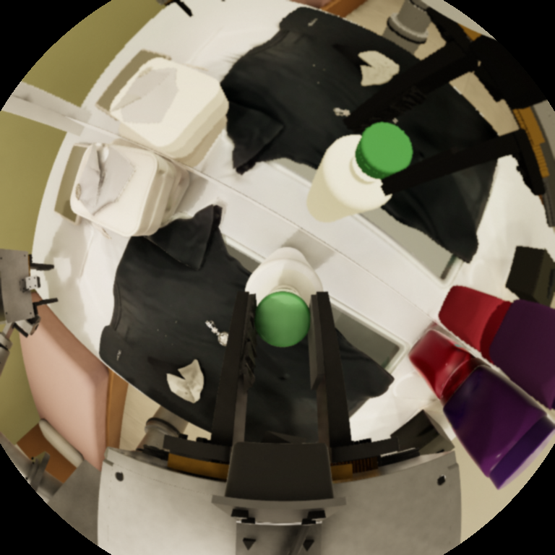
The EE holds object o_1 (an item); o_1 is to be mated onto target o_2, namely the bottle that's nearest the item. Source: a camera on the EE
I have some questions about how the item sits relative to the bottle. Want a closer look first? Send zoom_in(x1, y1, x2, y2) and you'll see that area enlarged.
zoom_in(240, 260, 340, 360)
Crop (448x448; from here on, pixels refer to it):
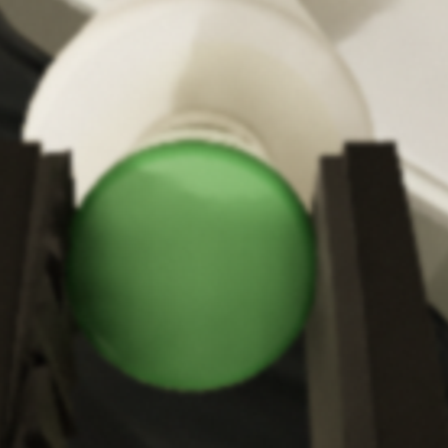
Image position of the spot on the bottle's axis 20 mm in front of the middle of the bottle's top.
x=196, y=240
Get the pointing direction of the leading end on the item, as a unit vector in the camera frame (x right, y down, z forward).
[0.03, -0.01, 1.00]
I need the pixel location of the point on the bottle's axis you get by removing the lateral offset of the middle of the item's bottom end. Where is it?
x=196, y=237
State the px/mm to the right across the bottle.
6.0
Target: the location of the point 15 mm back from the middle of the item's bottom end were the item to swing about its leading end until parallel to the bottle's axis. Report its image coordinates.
x=191, y=274
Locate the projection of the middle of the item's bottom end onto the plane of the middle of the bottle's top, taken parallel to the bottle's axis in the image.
x=195, y=198
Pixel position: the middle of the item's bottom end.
x=193, y=236
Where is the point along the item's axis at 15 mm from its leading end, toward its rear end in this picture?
x=192, y=255
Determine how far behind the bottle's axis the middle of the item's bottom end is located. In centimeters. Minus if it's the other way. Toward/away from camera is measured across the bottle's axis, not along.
-0.02
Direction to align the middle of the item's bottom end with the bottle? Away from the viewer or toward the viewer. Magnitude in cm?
0.02 cm away
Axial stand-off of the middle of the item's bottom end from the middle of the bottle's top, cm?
1.88 cm
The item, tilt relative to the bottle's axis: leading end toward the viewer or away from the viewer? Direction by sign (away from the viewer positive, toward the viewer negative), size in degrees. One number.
10
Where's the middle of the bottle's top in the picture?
x=198, y=199
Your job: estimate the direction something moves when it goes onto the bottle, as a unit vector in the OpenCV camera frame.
[0.04, -0.18, 0.98]
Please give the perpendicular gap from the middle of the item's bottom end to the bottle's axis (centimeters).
0.05
